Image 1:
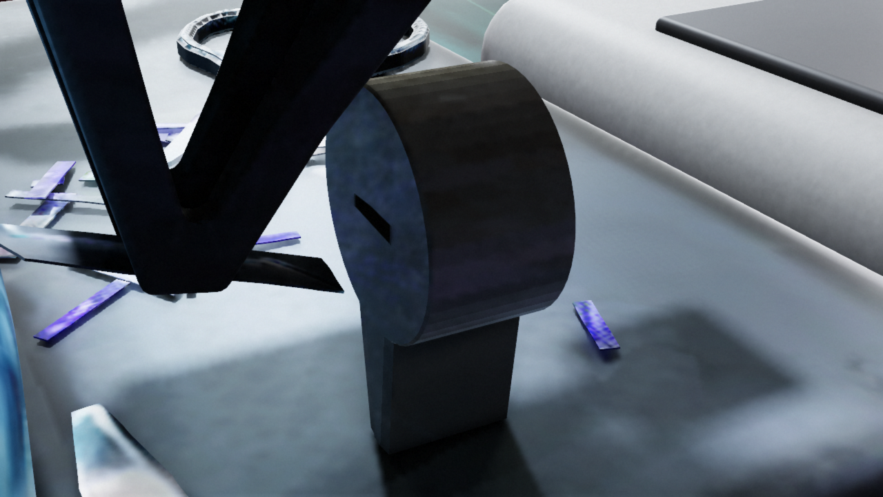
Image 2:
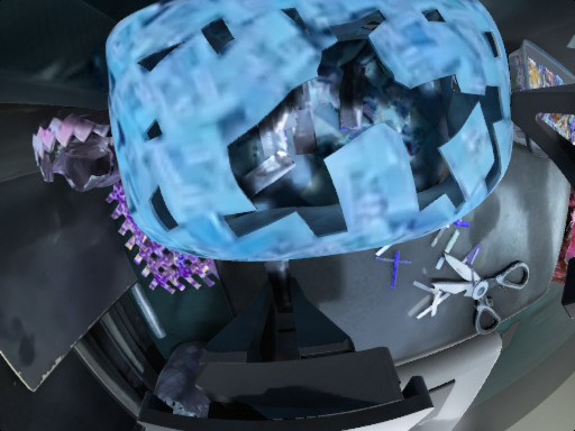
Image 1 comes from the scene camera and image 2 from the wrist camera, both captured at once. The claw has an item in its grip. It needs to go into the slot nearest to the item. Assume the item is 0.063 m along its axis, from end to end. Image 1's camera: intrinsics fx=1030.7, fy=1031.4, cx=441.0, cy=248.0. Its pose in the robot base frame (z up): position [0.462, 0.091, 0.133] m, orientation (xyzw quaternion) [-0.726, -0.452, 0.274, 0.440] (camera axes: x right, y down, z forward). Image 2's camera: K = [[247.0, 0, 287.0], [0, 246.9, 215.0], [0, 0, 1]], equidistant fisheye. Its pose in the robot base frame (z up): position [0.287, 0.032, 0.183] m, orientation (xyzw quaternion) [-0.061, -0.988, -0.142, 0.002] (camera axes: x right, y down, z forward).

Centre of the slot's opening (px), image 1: [372, 216]
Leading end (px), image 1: [333, 274]
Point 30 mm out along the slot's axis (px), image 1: [217, 248]
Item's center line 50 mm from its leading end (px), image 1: [60, 246]
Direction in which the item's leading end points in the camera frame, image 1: [0.85, 0.11, 0.52]
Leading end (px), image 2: [287, 312]
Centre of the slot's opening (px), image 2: [289, 330]
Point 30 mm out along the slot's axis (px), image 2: [284, 297]
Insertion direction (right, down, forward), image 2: [0.12, 0.95, 0.28]
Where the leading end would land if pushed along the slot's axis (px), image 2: [288, 321]
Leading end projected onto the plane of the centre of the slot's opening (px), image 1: [375, 265]

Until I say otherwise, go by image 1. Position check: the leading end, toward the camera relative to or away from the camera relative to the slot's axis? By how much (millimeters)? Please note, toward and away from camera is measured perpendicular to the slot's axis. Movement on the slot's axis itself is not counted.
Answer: Away, 4.4 mm

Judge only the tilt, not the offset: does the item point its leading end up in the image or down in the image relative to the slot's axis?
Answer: Down

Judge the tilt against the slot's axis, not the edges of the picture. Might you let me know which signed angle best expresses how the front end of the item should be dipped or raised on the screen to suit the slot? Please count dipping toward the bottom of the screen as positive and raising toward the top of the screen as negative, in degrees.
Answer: -17°

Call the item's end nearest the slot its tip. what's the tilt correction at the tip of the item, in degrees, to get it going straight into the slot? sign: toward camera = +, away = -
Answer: +9°

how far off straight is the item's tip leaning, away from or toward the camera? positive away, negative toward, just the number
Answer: +9°

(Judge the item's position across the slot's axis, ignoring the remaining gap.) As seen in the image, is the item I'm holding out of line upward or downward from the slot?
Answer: downward

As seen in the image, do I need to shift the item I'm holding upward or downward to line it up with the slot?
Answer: upward
